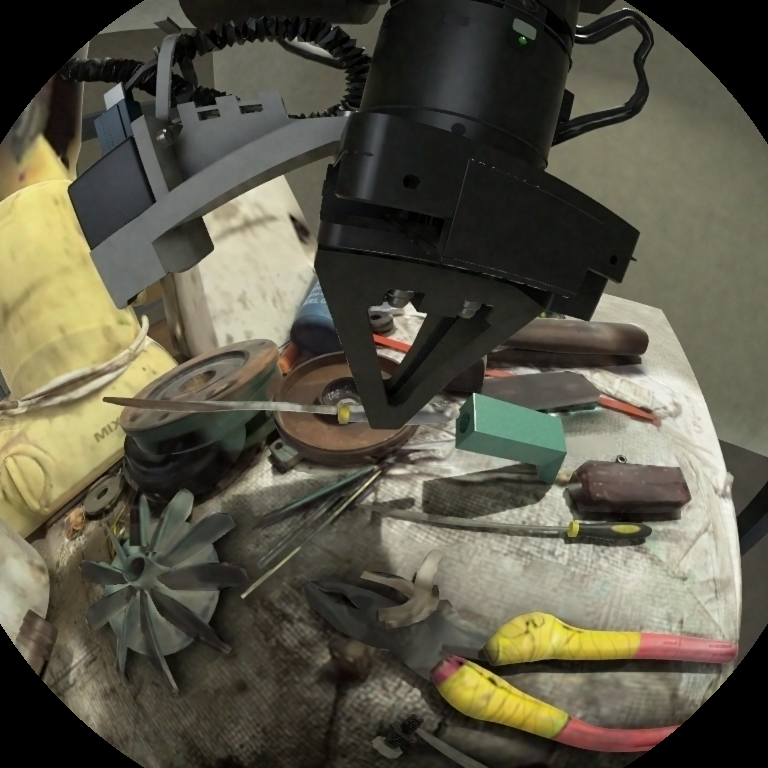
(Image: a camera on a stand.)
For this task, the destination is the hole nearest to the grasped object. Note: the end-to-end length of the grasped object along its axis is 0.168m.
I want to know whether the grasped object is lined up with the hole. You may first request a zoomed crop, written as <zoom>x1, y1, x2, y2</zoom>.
<zoom>400, 380, 500, 480</zoom>
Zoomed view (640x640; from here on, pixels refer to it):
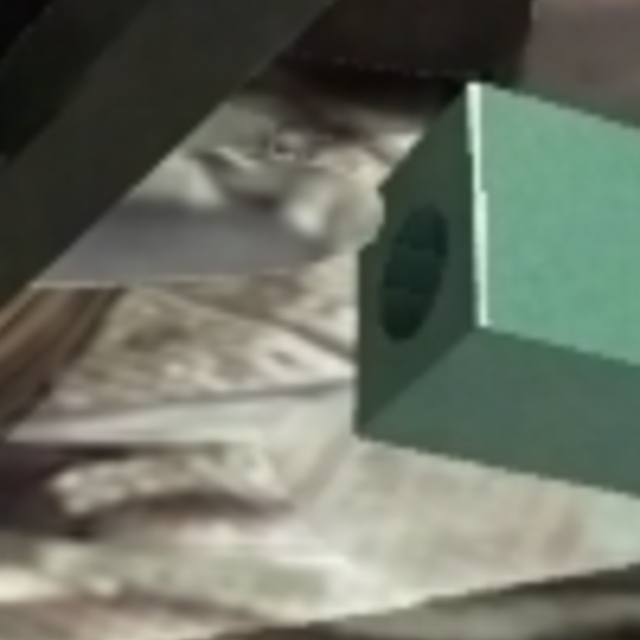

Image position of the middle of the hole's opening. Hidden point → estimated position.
[412, 272]

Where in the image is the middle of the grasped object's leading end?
[372, 213]

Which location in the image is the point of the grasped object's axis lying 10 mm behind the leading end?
[247, 213]

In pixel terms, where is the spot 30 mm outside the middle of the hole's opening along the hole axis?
[22, 172]

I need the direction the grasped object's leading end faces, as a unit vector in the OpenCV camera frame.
[0.97, 0.03, 0.25]

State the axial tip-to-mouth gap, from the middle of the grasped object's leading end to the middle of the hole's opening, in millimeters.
4

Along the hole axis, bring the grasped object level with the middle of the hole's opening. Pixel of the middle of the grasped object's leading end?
[417, 224]

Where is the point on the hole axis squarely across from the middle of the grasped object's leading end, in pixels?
[367, 261]

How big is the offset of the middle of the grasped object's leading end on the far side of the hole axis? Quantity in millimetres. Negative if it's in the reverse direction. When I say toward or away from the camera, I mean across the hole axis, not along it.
1

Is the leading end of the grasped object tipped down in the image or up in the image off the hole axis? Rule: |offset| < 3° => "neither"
up

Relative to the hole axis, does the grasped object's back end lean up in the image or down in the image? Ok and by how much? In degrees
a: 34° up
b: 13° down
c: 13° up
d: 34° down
b
